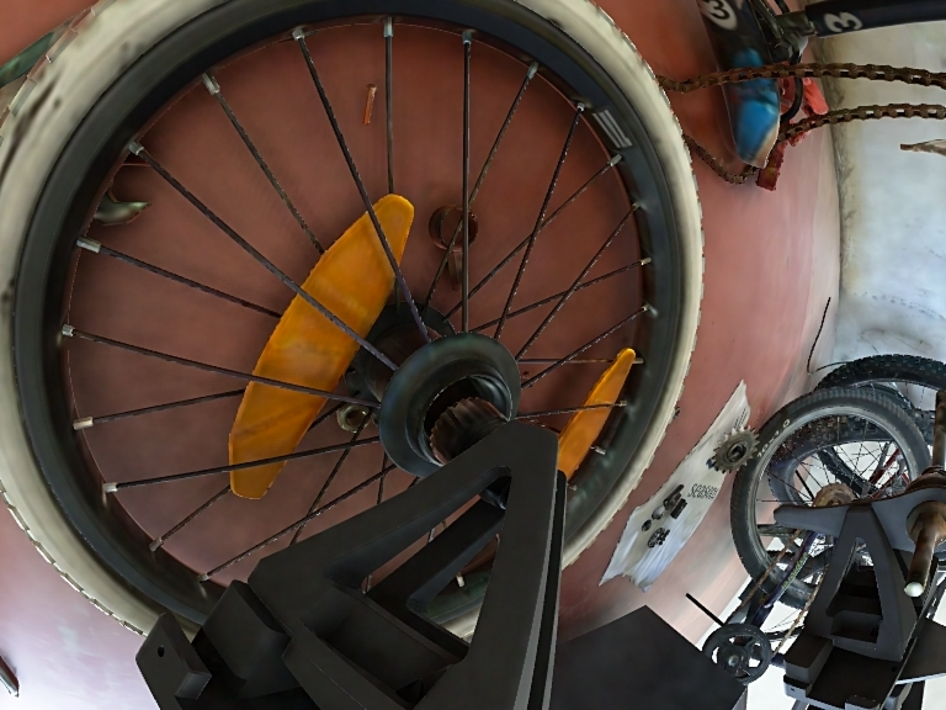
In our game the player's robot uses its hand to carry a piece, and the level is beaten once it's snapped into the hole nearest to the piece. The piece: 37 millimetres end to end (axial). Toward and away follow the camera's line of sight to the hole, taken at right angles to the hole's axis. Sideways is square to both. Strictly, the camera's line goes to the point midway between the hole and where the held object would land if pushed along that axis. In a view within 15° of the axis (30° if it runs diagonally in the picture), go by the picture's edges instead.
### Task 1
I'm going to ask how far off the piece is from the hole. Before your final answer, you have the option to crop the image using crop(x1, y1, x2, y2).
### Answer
crop(300, 270, 560, 530)
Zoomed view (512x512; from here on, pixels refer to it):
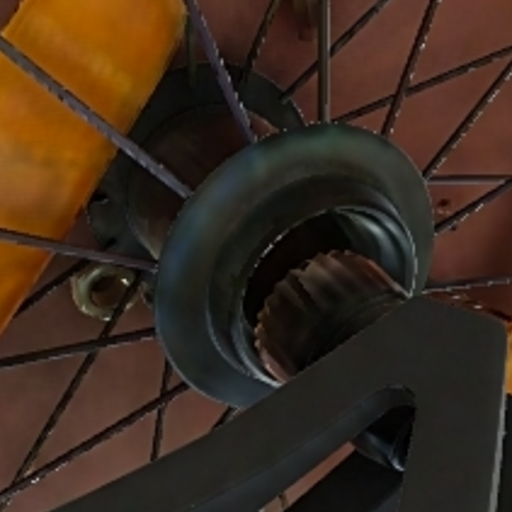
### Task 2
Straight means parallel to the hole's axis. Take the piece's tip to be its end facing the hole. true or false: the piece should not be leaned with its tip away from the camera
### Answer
false
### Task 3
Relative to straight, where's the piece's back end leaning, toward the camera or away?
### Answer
It's leaning away from the camera.
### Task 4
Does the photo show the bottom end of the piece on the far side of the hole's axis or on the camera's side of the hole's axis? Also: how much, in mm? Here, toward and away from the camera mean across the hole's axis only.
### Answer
camera's side, 9 mm
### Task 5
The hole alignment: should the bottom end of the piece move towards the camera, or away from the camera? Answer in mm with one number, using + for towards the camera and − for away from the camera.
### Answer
-9
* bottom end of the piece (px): (310, 306)
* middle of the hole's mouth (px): (330, 299)
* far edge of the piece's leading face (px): (340, 333)
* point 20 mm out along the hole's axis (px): (392, 356)
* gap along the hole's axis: 8 mm
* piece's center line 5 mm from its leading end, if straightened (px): (326, 321)
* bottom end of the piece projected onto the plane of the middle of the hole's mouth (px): (287, 284)
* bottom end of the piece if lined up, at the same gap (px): (353, 321)
